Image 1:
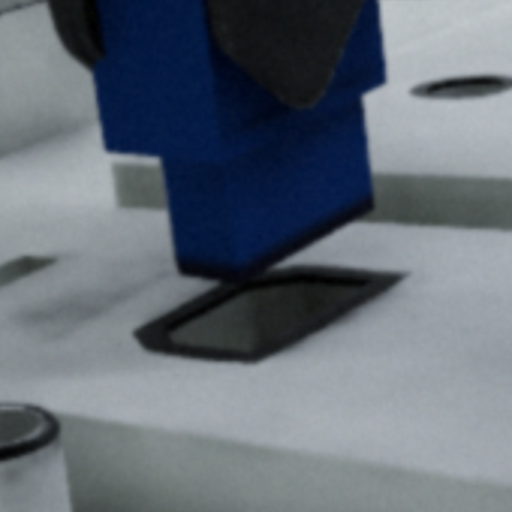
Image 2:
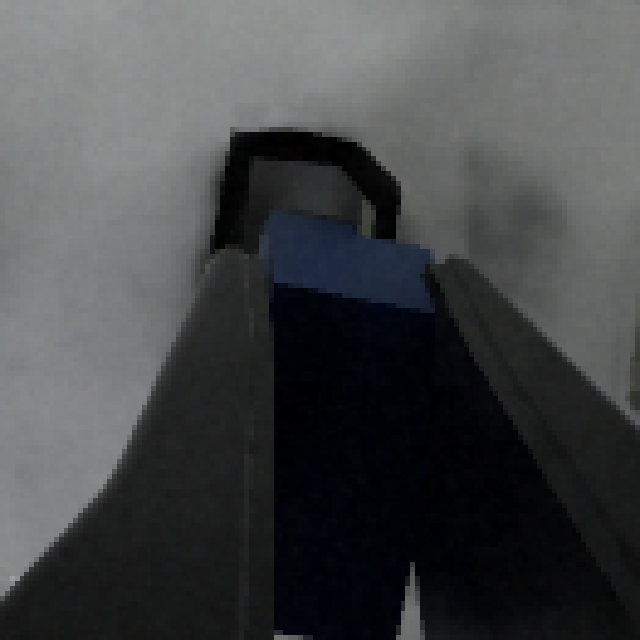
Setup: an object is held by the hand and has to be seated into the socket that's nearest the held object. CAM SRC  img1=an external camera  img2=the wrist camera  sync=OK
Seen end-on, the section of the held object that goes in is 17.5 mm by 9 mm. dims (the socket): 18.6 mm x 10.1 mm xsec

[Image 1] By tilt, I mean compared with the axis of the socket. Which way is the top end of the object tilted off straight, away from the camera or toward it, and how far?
Toward the camera, 4 degrees
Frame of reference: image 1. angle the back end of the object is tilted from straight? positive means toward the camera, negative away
+4°
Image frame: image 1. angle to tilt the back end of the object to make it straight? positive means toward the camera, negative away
-4°
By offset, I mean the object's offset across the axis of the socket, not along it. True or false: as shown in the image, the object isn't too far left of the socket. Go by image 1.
True
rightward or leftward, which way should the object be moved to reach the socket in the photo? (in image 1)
leftward
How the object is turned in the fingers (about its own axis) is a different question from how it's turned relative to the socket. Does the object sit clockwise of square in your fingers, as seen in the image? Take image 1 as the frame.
Yes
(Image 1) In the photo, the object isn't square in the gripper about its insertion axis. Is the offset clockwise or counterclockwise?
Clockwise
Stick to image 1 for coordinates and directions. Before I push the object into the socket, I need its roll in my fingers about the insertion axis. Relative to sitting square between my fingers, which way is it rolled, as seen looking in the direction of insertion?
Clockwise
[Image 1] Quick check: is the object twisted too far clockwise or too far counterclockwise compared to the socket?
clockwise
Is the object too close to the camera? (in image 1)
No.
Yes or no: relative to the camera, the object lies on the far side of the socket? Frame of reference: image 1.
Yes
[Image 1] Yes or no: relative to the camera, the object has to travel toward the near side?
Yes
